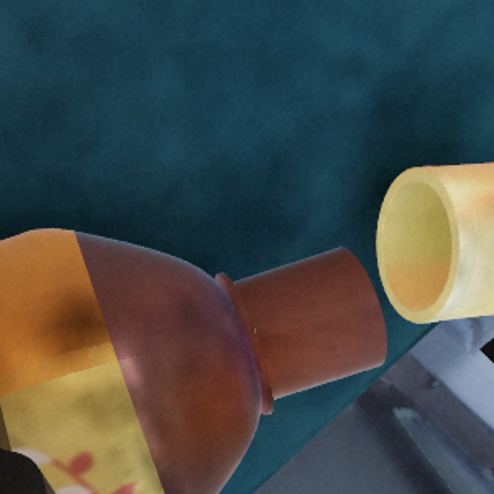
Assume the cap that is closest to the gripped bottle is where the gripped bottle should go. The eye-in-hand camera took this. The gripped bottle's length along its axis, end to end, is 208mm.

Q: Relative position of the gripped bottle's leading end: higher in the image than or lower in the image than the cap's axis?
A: Lower
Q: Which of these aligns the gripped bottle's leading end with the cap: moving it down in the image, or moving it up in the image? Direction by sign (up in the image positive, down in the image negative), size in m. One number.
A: 0.011
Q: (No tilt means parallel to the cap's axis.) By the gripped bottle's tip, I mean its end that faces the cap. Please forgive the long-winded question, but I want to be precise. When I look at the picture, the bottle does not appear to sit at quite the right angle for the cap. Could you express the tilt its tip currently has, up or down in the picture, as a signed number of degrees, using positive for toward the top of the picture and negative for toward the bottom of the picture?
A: +13°
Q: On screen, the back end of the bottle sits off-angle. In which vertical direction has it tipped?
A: Down
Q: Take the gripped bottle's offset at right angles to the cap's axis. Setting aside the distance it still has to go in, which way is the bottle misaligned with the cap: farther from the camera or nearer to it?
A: Nearer
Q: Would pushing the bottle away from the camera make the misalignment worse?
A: No
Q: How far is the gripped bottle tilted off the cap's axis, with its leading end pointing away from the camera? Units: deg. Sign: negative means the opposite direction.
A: -8
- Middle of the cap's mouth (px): [414, 246]
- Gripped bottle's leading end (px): [359, 306]
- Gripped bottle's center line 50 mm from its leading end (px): [121, 386]
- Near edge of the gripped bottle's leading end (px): [381, 308]
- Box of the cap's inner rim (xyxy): [382, 180, 451, 310]
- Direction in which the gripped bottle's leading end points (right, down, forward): [0.95, -0.32, -0.05]
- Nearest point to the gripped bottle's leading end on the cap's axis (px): [352, 252]
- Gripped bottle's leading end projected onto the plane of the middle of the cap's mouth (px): [420, 300]
